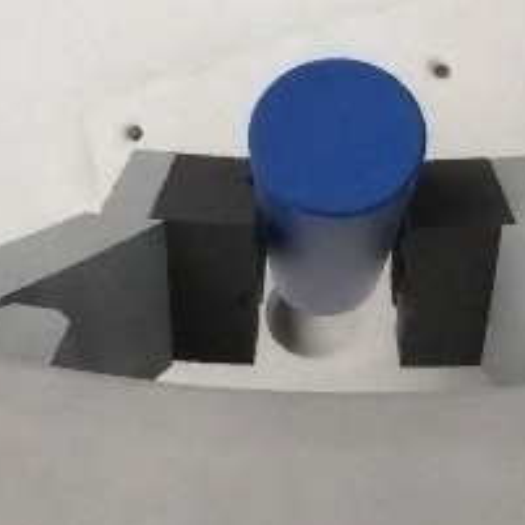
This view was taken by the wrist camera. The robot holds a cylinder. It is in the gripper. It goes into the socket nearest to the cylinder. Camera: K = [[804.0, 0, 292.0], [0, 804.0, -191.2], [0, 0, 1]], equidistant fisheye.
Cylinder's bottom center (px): [325, 264]
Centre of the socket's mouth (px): [314, 311]
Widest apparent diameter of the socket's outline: 98 px
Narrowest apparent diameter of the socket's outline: 90 px
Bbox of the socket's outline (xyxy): [266, 266, 363, 357]
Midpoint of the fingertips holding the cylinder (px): [330, 207]
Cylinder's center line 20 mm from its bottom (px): [329, 225]
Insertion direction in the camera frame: [0.12, 0.72, 0.68]
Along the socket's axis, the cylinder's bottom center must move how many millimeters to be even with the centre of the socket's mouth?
Unclear from nearly end-on: about 22 to 37 mm. A side view would settle it.
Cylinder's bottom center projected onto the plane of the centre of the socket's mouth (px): [339, 301]
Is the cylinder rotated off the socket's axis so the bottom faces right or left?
Left
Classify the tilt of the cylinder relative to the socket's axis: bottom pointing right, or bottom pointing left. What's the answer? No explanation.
Left
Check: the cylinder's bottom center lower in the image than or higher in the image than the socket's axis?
Higher
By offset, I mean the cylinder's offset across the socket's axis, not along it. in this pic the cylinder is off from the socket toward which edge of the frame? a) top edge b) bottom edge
a
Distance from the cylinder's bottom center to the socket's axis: 4 mm
